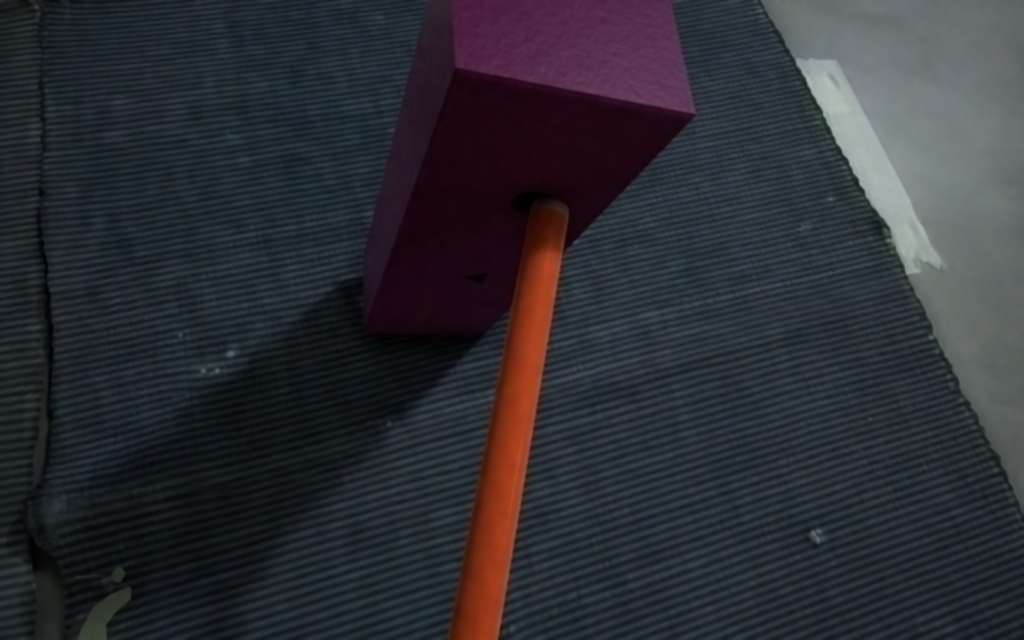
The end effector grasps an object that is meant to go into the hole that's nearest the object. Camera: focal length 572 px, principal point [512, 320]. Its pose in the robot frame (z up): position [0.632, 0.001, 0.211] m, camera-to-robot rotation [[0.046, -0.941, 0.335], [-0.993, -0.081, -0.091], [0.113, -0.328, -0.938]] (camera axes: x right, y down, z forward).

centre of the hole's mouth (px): [532, 202]
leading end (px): [550, 208]
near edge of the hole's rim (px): [530, 191]
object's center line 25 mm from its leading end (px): [531, 314]
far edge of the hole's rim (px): [533, 213]
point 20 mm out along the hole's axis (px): [541, 285]
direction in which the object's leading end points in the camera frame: [0.18, -0.93, 0.33]
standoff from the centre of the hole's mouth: 2.7 mm
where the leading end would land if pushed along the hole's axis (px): [549, 197]
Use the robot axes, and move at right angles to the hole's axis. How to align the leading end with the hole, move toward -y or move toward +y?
+y
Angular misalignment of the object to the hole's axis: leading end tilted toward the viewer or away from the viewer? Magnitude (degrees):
2° away
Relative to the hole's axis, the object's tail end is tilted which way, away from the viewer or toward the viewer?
toward
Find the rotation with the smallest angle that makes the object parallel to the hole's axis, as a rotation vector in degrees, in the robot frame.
[0, 1, 15]
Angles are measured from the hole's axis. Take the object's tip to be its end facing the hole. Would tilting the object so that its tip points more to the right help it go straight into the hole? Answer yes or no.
no
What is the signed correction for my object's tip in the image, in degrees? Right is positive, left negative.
-15°
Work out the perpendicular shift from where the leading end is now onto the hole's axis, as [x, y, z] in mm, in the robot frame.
[-0.4, 3.4, -2.2]
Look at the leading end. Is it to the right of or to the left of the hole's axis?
right
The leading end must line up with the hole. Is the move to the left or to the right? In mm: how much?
3.8 mm left
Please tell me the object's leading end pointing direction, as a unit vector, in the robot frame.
[0.99, -0.13, 0.02]
